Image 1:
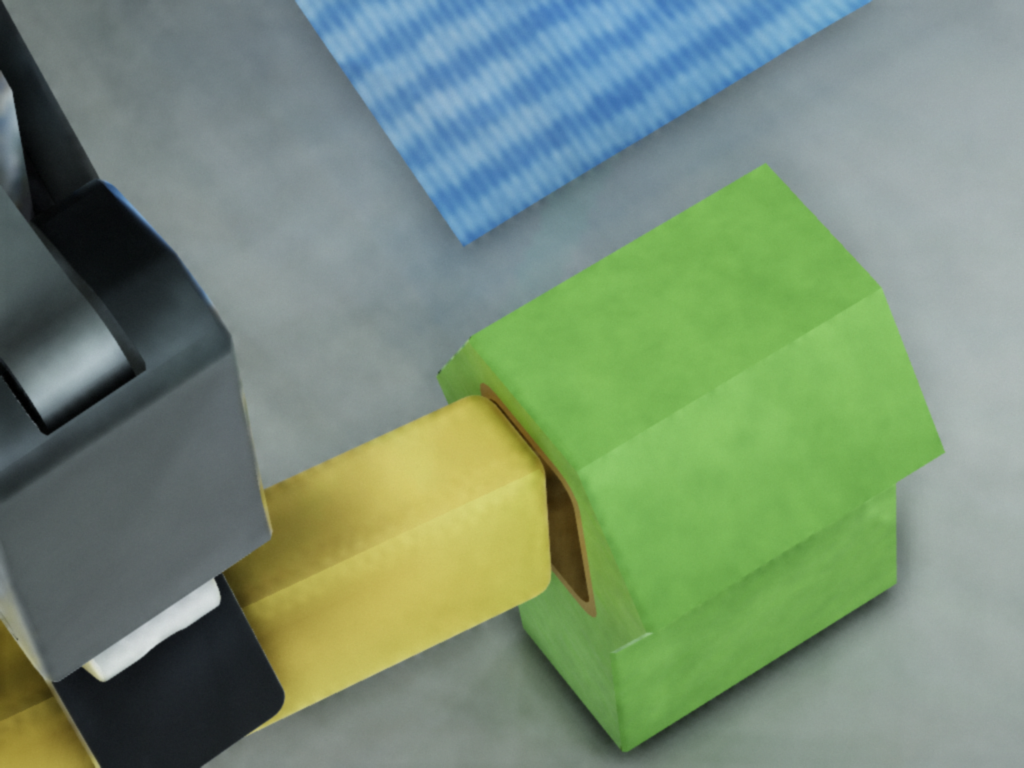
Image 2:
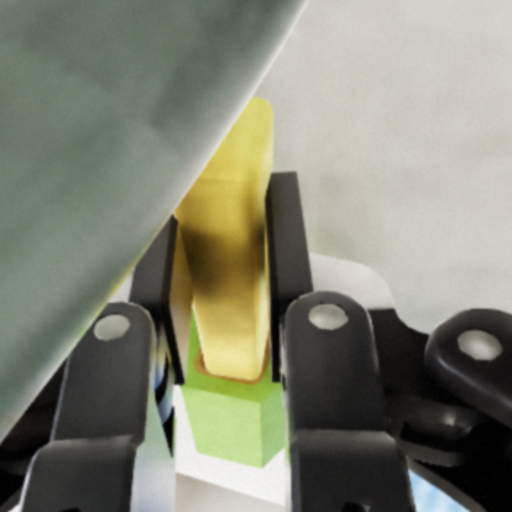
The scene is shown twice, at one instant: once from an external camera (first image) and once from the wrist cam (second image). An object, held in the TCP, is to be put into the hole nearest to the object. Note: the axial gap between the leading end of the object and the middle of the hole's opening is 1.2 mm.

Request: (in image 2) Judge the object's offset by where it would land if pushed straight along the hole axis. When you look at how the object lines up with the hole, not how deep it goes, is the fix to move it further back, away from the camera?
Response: Yes

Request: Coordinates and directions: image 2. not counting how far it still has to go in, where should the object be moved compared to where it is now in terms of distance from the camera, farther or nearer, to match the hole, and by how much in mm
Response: farther, 3.1 mm

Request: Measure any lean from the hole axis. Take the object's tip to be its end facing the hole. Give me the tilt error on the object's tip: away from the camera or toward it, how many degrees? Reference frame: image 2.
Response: Away from the camera, 7°

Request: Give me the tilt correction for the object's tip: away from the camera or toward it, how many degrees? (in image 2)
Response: Toward the camera, 7°

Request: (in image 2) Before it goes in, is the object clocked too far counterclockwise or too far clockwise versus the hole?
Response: counterclockwise

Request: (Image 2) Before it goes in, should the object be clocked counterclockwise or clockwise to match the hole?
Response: clockwise

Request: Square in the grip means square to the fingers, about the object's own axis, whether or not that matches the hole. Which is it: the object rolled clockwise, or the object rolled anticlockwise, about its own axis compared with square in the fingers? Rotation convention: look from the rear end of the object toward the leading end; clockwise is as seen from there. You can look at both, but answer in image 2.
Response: Clockwise
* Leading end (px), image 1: [523, 487]
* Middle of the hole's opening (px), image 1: [538, 501]
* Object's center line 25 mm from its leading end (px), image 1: [335, 575]
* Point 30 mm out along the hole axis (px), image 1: [322, 632]
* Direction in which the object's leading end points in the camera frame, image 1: [0.86, -0.40, 0.32]
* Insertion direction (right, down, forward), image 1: [0.83, -0.49, 0.25]
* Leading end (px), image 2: [238, 345]
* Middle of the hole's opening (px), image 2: [238, 340]
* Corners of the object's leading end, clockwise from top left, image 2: [220, 311], [269, 317], [258, 383], [206, 375]
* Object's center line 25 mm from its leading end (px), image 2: [234, 296]
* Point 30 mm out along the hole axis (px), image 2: [232, 267]
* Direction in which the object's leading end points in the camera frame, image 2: [0.09, 0.51, 0.86]
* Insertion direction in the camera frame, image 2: [0.10, 0.61, 0.78]
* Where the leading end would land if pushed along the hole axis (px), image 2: [238, 348]
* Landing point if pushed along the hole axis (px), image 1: [531, 481]
